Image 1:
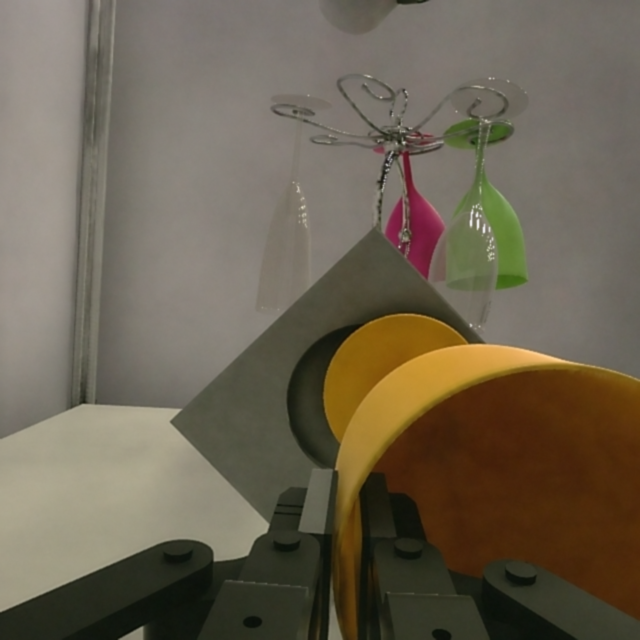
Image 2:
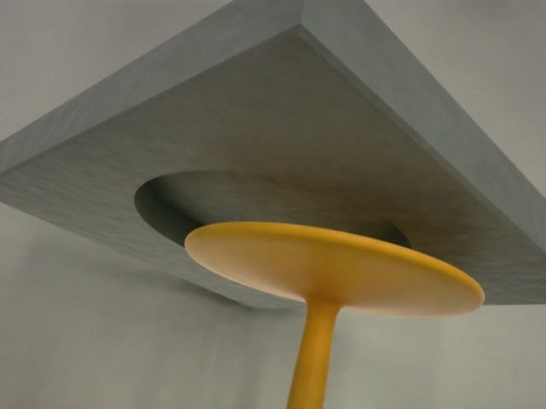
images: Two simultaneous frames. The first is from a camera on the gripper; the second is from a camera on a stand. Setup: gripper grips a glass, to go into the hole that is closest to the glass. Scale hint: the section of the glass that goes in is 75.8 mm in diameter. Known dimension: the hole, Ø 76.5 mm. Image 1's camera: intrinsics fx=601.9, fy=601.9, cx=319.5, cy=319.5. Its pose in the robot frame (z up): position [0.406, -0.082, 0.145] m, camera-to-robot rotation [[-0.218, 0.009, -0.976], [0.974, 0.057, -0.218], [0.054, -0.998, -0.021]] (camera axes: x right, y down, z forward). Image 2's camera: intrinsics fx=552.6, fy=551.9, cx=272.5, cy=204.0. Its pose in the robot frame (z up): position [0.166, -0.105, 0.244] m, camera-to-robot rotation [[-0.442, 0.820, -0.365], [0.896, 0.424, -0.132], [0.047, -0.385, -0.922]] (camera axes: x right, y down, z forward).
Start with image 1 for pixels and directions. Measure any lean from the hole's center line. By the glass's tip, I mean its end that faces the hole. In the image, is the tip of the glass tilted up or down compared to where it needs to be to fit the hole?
up
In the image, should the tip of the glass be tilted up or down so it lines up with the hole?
down
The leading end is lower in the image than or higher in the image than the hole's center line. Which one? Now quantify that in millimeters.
higher, 5.3 mm
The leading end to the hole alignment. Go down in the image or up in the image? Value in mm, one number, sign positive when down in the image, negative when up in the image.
5.3
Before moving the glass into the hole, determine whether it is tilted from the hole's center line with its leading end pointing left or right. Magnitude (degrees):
right, 1°
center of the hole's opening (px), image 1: x=365, y=402
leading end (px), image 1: x=404, y=394
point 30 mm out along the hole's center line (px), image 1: x=373, y=414
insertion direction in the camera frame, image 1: [-0.04, -0.02, 1.00]
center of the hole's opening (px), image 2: x=270, y=237
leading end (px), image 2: x=329, y=272
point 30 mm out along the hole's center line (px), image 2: x=247, y=345
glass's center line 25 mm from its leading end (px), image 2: x=311, y=370
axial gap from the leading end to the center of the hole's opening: 8.5 mm
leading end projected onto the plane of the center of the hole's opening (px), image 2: x=334, y=242
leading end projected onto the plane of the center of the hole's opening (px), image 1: x=401, y=391
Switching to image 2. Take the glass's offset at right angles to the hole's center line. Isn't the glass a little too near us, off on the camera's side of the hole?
Yes
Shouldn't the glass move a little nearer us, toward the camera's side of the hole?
No
